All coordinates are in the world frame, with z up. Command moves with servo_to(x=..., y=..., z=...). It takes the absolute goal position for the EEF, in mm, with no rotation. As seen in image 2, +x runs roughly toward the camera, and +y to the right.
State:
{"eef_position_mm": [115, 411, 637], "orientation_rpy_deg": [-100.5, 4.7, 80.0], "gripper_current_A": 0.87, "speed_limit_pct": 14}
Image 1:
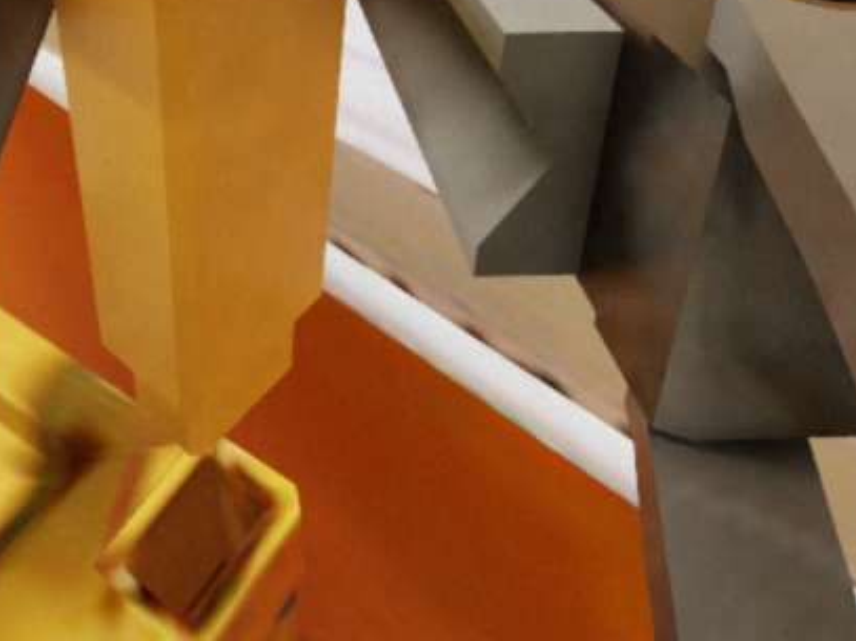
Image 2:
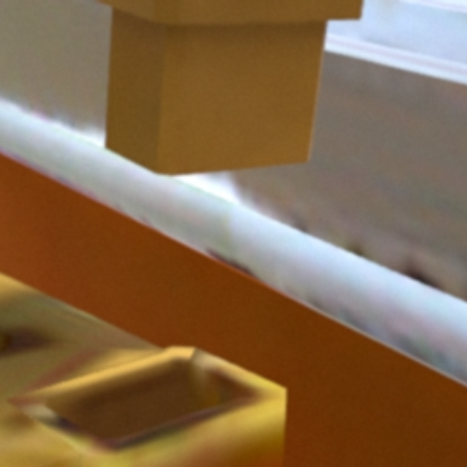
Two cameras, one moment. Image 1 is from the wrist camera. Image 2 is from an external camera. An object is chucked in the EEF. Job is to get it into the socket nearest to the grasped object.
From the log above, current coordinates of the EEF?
[115, 411, 637]
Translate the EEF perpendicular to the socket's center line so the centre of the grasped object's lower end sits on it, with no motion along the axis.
servo_to(x=122, y=403, z=637)
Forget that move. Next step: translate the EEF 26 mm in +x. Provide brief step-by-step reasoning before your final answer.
Now at [115, 411, 637]
Move by [26, 0, 0]
x: 115 + 26 = 141
y: 411 + 0 = 411
z: 637 + 0 = 637
=> servo_to(x=141, y=411, z=637)
